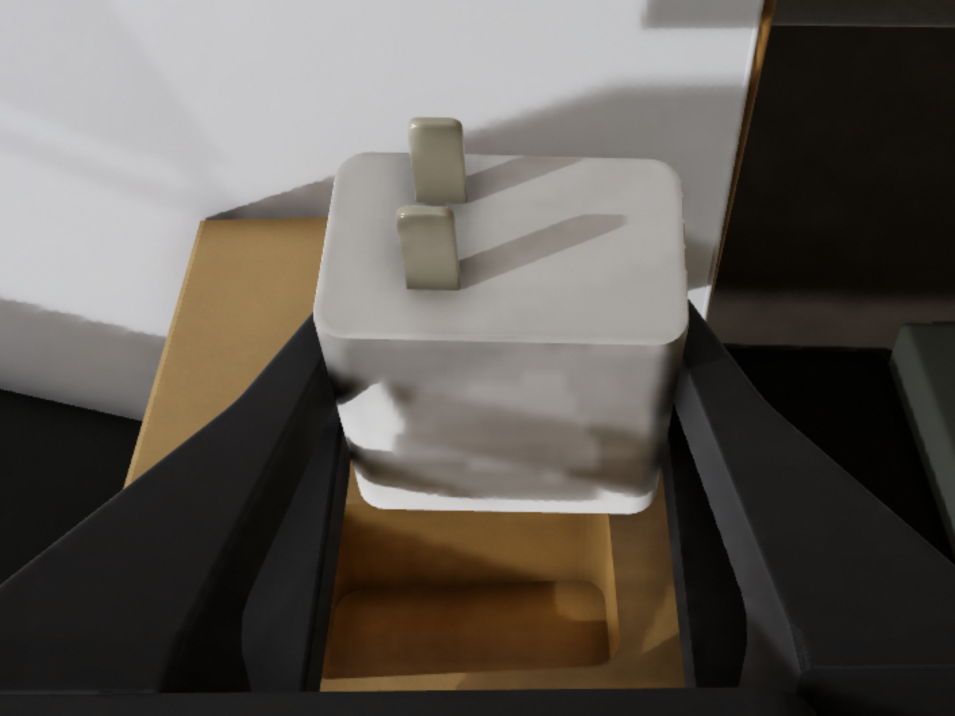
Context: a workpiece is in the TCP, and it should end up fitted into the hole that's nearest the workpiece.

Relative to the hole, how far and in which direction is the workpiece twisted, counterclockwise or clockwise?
It's twisted 4° clockwise.
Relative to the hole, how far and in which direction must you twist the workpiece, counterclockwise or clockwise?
Twist it 4° counterclockwise.
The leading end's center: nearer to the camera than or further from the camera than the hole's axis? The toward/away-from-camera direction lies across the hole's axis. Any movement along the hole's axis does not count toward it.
further
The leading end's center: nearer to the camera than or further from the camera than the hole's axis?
further
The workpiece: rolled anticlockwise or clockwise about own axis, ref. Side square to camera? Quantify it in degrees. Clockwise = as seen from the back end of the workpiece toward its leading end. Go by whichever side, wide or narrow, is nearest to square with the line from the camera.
clockwise, 4 degrees
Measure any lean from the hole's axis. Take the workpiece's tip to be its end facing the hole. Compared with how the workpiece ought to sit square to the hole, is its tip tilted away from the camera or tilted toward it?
Away from the camera
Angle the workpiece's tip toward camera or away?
toward
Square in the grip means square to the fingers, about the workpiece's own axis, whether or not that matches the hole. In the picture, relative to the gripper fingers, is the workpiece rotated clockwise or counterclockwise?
It's rotated clockwise.
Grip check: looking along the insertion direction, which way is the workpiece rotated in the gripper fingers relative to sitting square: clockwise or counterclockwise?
Clockwise
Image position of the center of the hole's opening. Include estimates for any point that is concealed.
(463, 580)
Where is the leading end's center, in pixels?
(511, 427)
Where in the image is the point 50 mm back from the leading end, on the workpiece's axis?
(505, 238)
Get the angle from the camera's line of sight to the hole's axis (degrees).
35 degrees
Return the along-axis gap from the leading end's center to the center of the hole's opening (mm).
22.3 mm
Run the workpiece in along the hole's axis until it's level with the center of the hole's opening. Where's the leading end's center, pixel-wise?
(514, 518)
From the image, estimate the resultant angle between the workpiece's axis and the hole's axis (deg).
15 degrees
